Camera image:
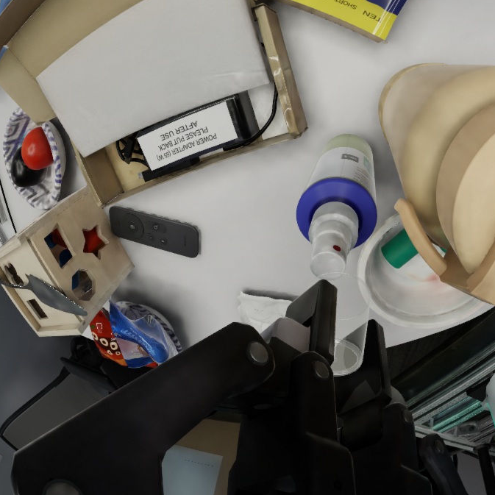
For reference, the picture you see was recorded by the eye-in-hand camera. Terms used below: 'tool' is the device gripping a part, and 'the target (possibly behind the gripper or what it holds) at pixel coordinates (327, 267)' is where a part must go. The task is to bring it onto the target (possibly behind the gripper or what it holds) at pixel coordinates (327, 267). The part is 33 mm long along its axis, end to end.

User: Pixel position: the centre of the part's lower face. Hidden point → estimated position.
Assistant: (338, 296)

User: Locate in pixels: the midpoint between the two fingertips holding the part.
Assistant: (335, 317)

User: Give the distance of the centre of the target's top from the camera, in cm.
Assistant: 15.5 cm

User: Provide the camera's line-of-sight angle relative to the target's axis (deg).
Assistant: 36

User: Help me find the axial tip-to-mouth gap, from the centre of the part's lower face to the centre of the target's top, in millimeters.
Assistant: 23.8

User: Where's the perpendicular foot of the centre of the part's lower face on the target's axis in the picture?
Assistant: (322, 299)

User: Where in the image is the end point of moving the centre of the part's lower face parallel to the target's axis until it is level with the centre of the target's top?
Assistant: (341, 264)

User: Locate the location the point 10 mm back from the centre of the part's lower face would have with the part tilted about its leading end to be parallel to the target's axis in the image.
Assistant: (336, 313)

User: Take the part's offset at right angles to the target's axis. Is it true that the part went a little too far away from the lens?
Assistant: No
